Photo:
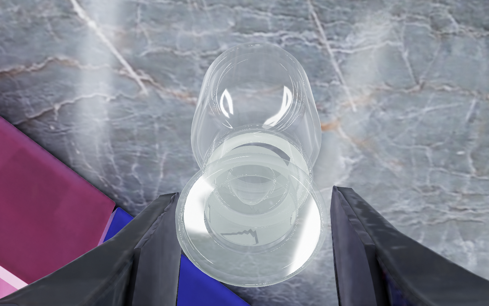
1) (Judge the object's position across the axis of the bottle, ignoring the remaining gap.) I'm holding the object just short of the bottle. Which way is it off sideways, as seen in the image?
Left.
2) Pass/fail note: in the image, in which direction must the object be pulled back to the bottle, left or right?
Right
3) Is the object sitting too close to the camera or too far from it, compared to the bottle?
Too close
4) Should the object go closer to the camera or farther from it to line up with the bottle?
Farther
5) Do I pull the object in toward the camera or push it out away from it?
Push it out away from the camera, 4.2 mm.
